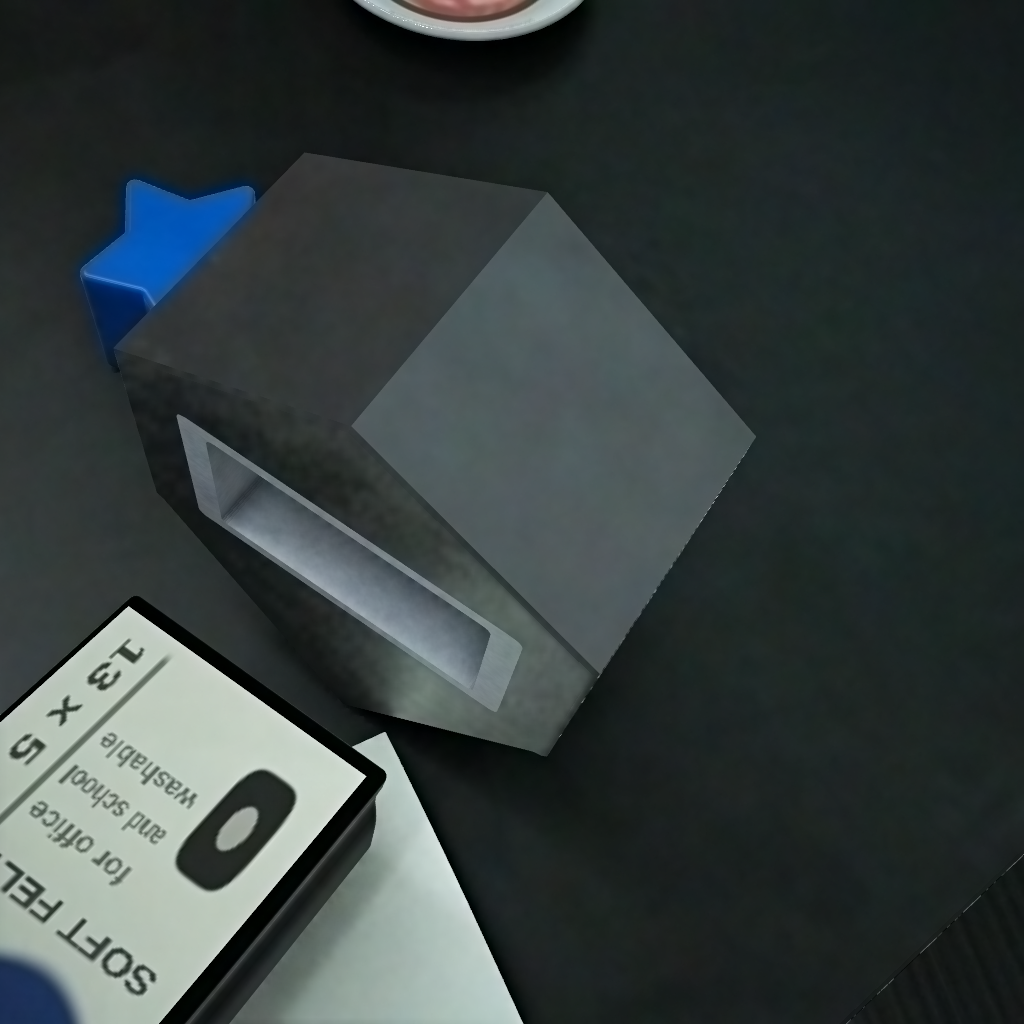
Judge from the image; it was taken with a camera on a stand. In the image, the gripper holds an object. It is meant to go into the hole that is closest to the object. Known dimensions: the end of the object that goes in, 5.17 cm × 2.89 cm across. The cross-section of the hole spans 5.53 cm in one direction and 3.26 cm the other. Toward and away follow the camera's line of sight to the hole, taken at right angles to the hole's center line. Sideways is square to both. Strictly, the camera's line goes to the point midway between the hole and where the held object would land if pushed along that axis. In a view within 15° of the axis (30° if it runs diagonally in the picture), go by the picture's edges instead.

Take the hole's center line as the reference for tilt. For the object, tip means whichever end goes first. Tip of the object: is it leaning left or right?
Right.
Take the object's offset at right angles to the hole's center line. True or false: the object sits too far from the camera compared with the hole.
True
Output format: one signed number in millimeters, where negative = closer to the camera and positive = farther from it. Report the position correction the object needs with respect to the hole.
-9.3
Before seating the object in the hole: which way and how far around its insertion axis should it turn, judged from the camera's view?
clockwise 4°
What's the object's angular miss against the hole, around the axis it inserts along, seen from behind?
4 degrees counterclockwise
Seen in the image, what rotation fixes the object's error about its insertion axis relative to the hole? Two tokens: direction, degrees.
clockwise 4
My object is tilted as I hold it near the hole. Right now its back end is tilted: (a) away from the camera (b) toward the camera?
b
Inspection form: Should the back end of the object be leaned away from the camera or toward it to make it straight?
The back end should be leaned 11° away from the camera.
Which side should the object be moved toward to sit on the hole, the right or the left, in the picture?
left
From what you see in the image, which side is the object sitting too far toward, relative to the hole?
The right
